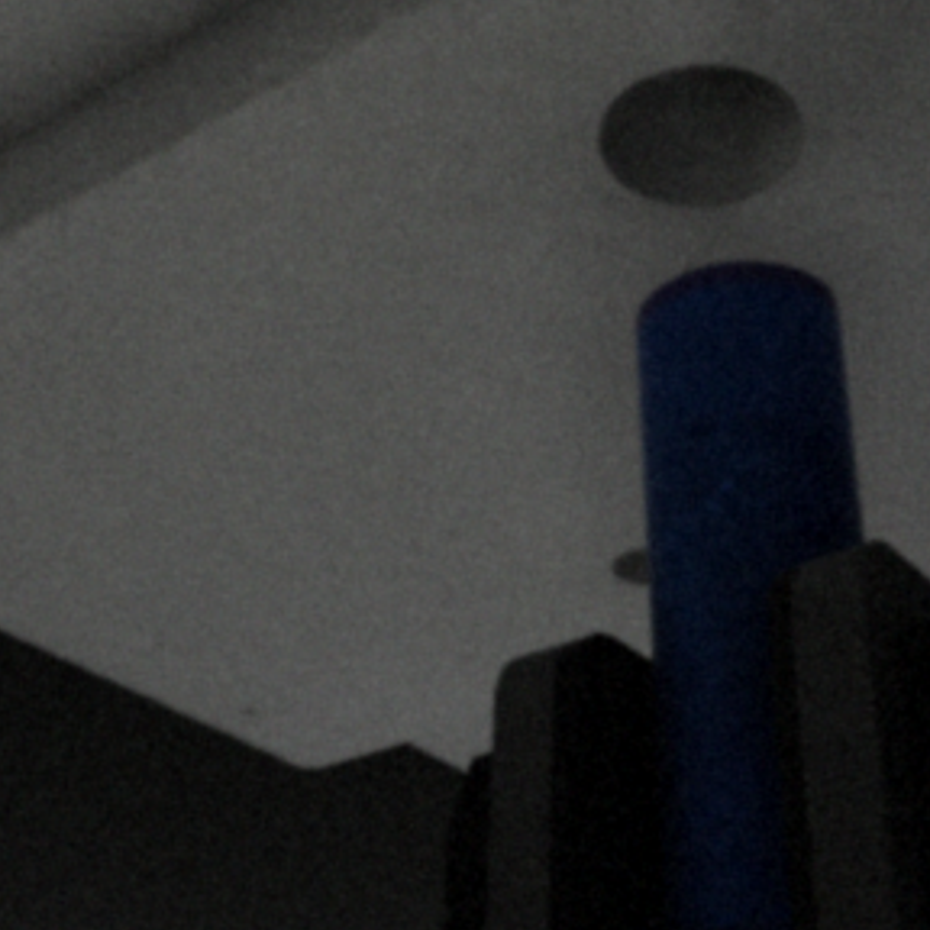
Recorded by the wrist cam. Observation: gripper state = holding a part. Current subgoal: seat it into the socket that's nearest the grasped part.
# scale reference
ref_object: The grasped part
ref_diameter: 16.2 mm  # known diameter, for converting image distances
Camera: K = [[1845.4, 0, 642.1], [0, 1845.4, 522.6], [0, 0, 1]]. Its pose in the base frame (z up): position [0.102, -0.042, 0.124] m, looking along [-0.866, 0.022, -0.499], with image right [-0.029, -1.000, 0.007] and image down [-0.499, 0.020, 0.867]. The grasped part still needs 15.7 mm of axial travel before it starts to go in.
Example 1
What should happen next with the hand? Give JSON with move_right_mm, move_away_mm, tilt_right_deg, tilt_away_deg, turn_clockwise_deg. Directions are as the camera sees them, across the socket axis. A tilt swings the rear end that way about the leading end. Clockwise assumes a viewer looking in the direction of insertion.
{"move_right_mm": -2.3, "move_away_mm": -2.7, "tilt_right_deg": -2, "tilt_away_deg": -1, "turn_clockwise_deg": 0}

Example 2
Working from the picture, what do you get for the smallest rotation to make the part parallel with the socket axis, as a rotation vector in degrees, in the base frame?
[-2, 1, 0]

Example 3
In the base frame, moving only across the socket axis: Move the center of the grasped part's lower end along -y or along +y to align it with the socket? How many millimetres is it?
2.3 mm +y

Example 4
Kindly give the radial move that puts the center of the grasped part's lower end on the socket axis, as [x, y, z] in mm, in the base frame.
[2.6, 2.3, 0.0]

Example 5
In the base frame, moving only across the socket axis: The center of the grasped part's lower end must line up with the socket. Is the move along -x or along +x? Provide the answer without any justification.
+x
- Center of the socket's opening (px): (702, 141)
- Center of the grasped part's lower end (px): (736, 313)
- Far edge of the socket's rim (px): (705, 208)
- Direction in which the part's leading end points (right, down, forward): [-0.04, -0.87, 0.49]
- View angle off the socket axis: 48 deg
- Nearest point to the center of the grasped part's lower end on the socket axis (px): (707, 294)
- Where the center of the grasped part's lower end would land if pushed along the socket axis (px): (730, 161)
